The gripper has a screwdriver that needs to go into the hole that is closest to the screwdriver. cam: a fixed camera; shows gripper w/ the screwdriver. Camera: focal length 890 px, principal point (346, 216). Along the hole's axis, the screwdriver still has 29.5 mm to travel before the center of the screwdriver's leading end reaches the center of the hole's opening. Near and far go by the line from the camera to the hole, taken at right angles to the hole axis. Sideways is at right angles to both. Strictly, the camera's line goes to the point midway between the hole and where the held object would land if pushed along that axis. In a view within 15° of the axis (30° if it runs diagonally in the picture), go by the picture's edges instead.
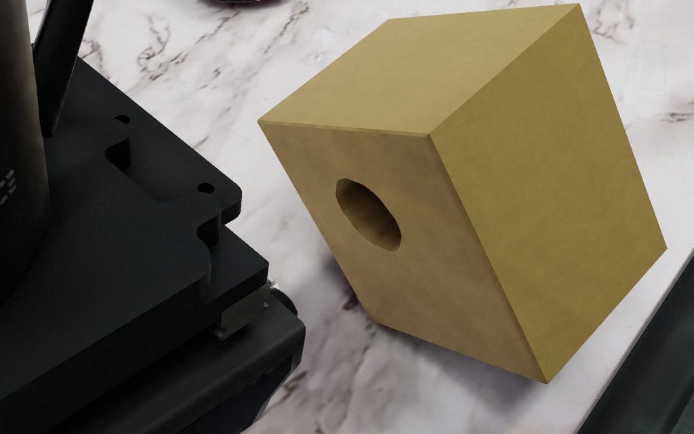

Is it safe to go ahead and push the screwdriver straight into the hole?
Not yet. Shift the screwdriver 2.3 mm up in the image and 2.5 mm closer to the camera. Then guide it straight in.
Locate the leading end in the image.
(287, 299)
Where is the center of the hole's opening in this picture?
(367, 215)
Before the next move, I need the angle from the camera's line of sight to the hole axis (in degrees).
65°
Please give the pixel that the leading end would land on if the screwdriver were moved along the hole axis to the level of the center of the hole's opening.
(370, 224)
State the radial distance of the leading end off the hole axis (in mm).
3.4 mm
